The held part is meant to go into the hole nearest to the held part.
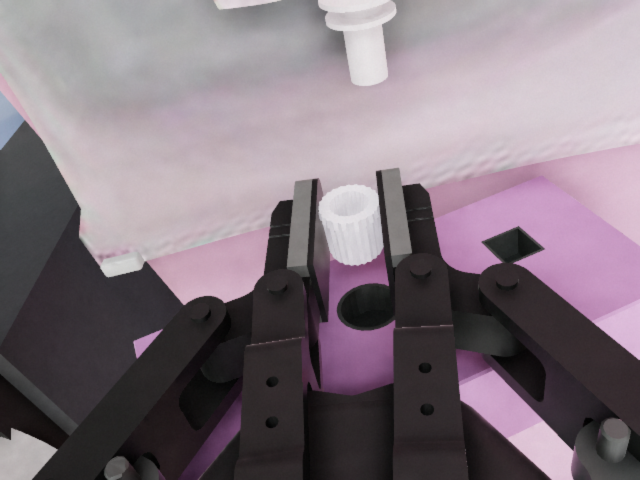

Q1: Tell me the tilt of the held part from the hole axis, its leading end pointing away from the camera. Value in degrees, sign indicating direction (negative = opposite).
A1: 3

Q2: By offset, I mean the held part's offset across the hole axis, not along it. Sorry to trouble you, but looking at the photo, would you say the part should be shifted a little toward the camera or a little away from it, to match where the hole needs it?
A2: toward

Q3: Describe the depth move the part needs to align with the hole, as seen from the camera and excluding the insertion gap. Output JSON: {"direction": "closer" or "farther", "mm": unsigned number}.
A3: {"direction": "closer", "mm": 8}

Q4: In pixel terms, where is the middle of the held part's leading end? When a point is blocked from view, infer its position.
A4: [357, 249]

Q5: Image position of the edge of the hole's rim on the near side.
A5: [373, 326]

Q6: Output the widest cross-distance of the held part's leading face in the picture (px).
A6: 54 px

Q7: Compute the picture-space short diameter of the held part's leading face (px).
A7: 36 px

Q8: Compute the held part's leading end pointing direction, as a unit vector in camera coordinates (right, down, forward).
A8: [0.18, 0.74, 0.65]

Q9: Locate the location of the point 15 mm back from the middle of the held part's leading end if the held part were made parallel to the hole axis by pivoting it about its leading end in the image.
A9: [348, 208]

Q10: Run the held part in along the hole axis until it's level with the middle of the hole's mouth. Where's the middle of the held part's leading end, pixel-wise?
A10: [365, 288]
